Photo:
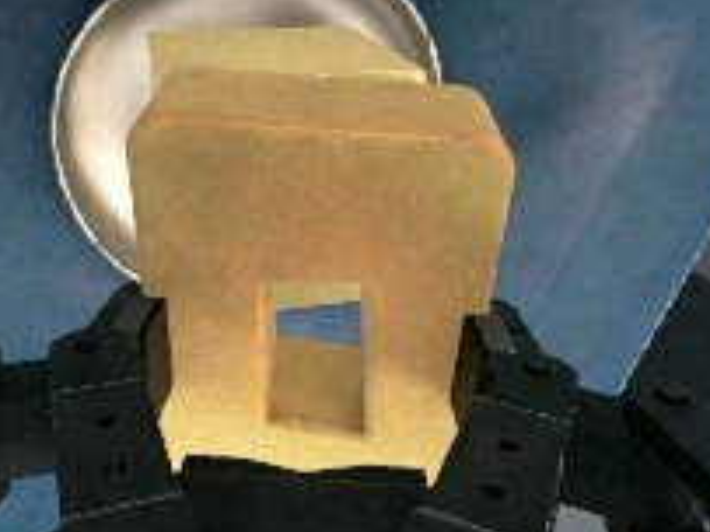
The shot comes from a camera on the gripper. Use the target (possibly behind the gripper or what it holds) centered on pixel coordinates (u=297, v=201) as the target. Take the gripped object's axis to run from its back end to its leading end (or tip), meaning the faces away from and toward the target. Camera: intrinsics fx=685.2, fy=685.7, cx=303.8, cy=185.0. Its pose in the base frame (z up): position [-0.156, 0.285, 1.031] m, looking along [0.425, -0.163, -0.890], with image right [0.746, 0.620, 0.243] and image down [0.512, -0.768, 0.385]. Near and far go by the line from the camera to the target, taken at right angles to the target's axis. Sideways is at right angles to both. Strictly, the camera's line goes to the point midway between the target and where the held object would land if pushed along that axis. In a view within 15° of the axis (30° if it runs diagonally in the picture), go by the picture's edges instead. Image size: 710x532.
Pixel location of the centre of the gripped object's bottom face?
[315, 275]

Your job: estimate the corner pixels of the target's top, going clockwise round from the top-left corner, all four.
[157, 80], [429, 68], [408, 296], [174, 325]

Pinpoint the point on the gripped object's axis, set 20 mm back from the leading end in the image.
[312, 330]

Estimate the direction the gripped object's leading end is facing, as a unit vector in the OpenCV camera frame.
[0.05, -0.48, 0.88]

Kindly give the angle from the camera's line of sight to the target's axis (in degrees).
28.0

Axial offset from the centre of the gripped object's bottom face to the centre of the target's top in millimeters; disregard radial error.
27 mm

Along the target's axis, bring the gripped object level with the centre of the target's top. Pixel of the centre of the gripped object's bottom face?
[290, 227]

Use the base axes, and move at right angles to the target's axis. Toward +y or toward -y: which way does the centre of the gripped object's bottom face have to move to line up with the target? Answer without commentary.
+y

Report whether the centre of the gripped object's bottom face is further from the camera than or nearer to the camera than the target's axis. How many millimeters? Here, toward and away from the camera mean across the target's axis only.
6 mm further

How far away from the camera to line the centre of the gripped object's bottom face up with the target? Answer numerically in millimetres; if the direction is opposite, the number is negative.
-6

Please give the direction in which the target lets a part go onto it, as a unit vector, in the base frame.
[0.00, 0.00, -1.00]

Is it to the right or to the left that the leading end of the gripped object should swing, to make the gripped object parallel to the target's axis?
left

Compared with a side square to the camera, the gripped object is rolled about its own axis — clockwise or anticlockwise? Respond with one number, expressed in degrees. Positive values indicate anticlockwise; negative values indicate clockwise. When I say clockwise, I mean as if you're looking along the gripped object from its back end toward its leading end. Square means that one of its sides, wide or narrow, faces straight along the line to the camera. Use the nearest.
+0.6

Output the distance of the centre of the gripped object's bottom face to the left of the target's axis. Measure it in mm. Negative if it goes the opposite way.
+5

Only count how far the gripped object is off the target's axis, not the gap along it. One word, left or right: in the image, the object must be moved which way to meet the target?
right

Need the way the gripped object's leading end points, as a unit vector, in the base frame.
[0.16, 0.25, -0.95]

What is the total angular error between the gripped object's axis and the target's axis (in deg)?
17.7
